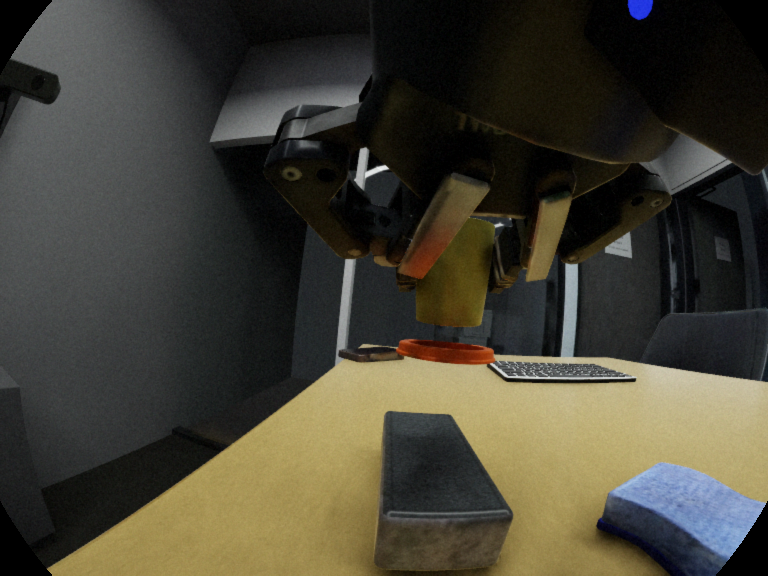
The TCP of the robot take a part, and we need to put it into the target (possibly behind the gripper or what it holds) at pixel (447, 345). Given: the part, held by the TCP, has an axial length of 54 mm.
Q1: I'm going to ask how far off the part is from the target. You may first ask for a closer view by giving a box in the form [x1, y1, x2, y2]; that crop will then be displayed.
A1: [370, 220, 530, 380]
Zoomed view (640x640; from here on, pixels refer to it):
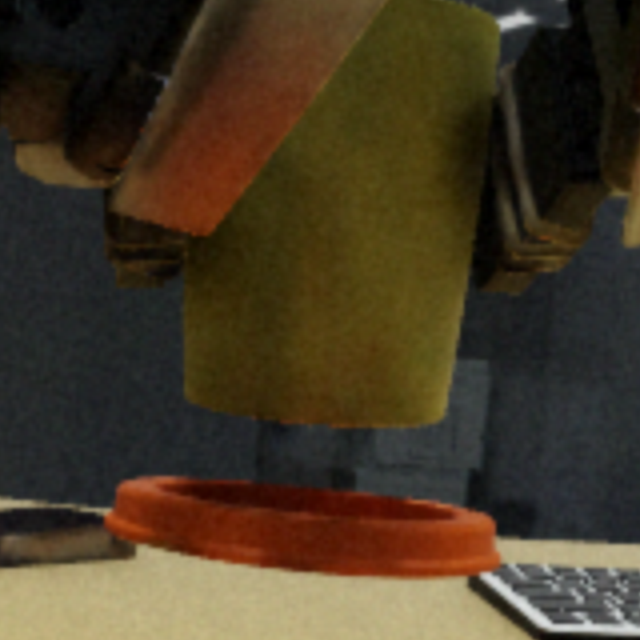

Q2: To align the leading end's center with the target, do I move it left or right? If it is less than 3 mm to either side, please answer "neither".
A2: neither

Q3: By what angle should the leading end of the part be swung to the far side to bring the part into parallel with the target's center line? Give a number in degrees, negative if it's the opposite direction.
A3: -6

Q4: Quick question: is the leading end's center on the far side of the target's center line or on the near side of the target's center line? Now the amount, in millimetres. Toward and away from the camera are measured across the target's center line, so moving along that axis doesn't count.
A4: Can't tell exactly from this view: somewhere between 1.0 mm to the far side and 28.0 mm to the far side. A closer look or another angle would help.

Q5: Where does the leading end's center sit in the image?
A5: (313, 408)

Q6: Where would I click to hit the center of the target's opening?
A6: (308, 501)

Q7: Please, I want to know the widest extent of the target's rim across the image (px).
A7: 299 px

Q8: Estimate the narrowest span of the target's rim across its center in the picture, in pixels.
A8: 25 px

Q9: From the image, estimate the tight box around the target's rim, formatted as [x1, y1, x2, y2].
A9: [160, 483, 458, 520]

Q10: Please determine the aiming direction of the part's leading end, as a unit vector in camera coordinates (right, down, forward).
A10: [-0.07, 1.00, 0.02]

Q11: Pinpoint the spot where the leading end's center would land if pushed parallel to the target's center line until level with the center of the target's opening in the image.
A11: (305, 494)

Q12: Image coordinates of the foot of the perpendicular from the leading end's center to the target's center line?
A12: (316, 409)

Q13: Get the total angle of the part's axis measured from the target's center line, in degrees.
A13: 6 degrees
